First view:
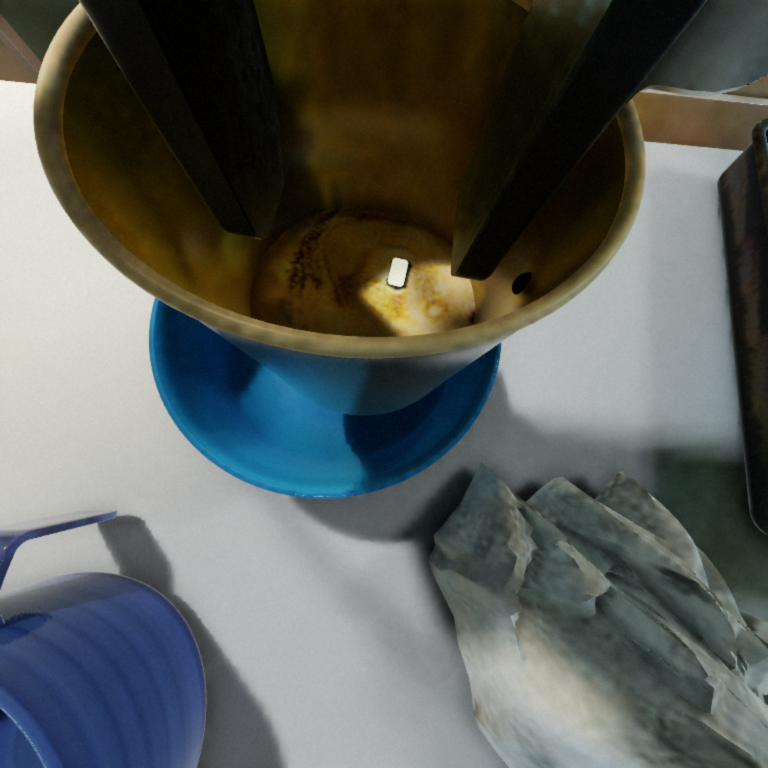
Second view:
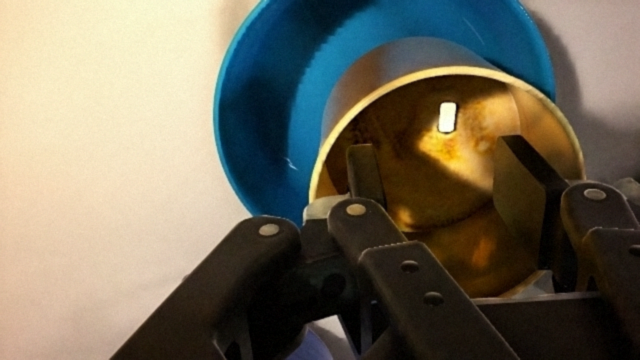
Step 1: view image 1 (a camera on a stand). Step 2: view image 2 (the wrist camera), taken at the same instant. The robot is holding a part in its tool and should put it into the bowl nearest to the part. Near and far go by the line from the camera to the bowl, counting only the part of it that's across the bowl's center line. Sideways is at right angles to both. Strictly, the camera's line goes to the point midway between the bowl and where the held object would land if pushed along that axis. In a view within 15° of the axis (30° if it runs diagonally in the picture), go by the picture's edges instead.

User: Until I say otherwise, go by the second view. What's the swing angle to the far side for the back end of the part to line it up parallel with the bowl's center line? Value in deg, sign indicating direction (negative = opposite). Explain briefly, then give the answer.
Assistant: Leading end at (414, 132)
50 mm back along its center line: (442, 197)
If it were straight, that would be at (442, 202)
The difference has a component of 4.4 px to the near side
At about 3.25 px/mm, that's 4.4 / 3.25 = 1.4 mm
Its back end leans asin(1.4 / 50) = 2° that way, so its leading end points to the far side
Answer: 2
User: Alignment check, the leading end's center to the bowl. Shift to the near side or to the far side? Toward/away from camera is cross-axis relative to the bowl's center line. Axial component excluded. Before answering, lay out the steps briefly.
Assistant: The second view: leading end at (414, 132), bowl at (383, 128)
The first view: leading end at (365, 317), bowl at (335, 312)
Let g be the gap along the axis, d the offset away from the second view's camera, and s the offset to the right in the second view
s ≈ 9.8 mm
In the second view it looks 4.1 mm out along the axis: 0.38 g + 0.92 d - 0.06 s = 4.1
In the first view it looks -3.4 mm out along the axis: 0.49 g - 0.87 d - 0.08 s = -3.4
Solving: g = 2.1 mm, d = 4.2 mm
Answer: near side
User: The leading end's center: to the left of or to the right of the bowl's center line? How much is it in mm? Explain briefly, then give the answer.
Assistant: Leading end at (414, 132), bowl at (383, 128)
Gap along the axis ≈ 2.1 mm
Pushed straight in, it lands at (414, 130)
Its miss has a component of 28.6 px right
Scale that way ≈ 2.93 px/mm
Offset = 28.6 / 2.93 = 9.8 mm
Answer: right, 9.8 mm
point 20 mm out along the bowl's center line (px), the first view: (326, 274)
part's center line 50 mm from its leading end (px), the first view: (368, 138)
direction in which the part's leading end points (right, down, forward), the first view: [-0.08, 0.26, 0.96]
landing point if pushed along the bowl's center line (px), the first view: (365, 320)
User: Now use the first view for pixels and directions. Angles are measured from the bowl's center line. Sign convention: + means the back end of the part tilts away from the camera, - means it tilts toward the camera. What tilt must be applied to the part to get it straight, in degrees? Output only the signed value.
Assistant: -2
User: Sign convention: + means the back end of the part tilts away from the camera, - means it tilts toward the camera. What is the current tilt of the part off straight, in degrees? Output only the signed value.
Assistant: +2
